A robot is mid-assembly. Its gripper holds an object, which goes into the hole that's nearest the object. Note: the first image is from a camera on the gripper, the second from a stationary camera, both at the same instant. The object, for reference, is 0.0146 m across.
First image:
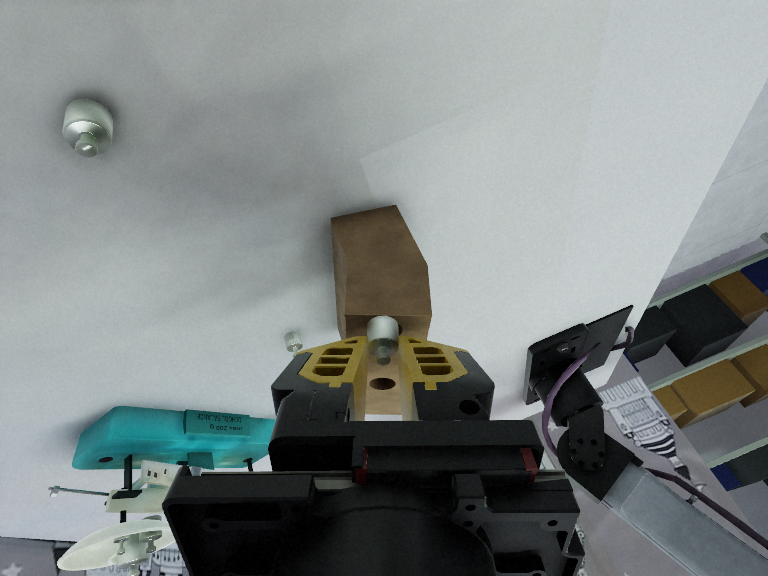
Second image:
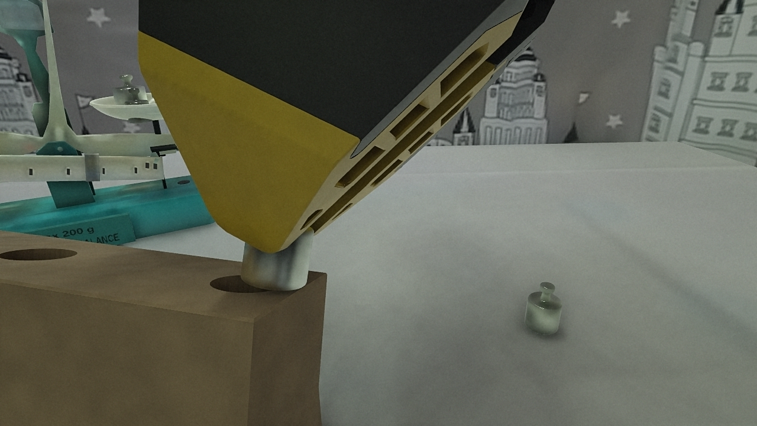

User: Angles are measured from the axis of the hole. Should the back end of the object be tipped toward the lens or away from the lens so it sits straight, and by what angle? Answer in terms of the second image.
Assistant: Away from the lens, 2°
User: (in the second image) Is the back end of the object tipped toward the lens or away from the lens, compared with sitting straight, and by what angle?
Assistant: Toward the lens, 2°
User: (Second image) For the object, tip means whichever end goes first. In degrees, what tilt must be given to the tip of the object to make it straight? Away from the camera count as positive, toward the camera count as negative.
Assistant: -2°
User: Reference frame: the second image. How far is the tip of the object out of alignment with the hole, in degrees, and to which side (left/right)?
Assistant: 4 degrees, left
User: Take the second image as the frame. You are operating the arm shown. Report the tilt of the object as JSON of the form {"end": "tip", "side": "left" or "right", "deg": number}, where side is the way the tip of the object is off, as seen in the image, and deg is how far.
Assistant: {"end": "tip", "side": "left", "deg": 4}
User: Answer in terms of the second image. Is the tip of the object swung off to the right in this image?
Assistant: No.
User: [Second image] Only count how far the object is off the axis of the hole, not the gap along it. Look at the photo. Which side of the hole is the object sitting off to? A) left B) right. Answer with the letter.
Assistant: B
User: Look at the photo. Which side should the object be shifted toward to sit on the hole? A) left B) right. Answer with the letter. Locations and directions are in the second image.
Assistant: A
